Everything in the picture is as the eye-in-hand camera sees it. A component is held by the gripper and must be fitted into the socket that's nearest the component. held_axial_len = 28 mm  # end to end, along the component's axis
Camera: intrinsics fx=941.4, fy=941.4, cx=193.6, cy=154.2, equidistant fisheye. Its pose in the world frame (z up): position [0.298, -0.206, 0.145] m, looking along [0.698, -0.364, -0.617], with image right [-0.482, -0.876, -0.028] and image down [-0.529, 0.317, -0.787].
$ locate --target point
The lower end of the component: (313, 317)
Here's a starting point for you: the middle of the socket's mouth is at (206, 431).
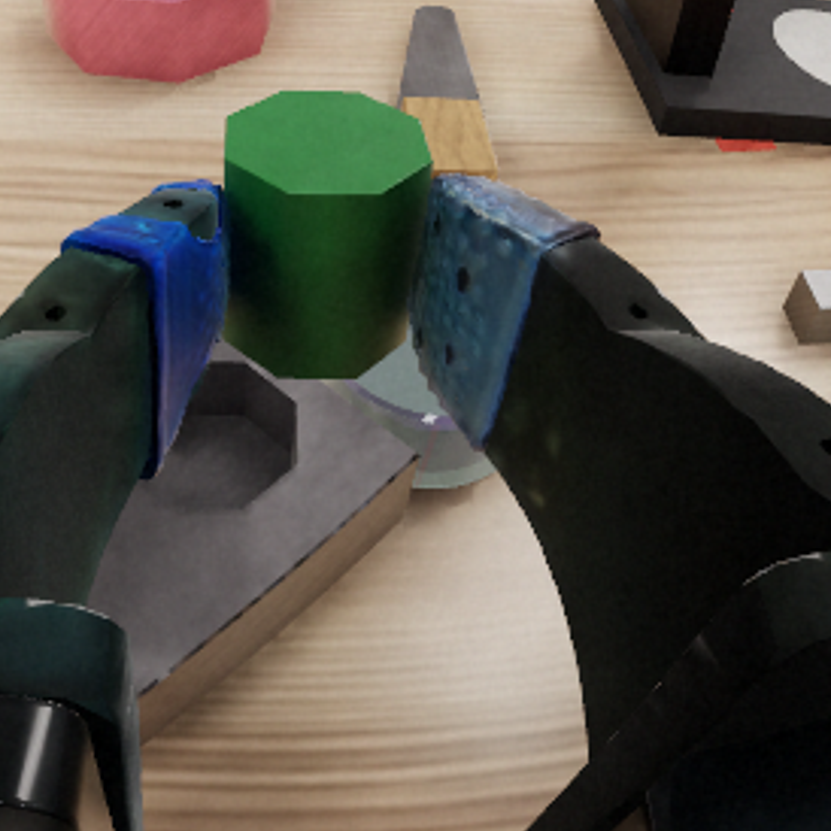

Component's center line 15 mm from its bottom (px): (320, 227)
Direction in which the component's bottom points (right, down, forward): [0.01, 0.85, 0.52]
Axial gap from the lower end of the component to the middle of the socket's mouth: 29.8 mm
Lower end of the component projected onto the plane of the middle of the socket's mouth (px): (301, 442)
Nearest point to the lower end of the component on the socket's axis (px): (201, 305)

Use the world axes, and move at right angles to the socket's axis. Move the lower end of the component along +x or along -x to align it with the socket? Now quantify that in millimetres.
9.6 mm +x

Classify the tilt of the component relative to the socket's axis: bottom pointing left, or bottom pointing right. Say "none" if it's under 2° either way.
none

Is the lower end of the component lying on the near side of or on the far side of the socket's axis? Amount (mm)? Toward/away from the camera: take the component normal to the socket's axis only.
1.8 mm to the near side

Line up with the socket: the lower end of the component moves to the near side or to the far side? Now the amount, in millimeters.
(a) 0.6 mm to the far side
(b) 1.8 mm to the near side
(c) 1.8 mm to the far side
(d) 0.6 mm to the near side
c

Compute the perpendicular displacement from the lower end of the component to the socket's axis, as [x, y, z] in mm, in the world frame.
[9.6, 11.7, 0.0]

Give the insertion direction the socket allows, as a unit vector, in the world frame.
[0.00, 0.00, -1.00]

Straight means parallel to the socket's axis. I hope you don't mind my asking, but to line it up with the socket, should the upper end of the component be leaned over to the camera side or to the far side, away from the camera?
Camera side

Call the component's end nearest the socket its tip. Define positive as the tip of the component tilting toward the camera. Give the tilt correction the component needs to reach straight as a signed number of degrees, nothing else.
-7
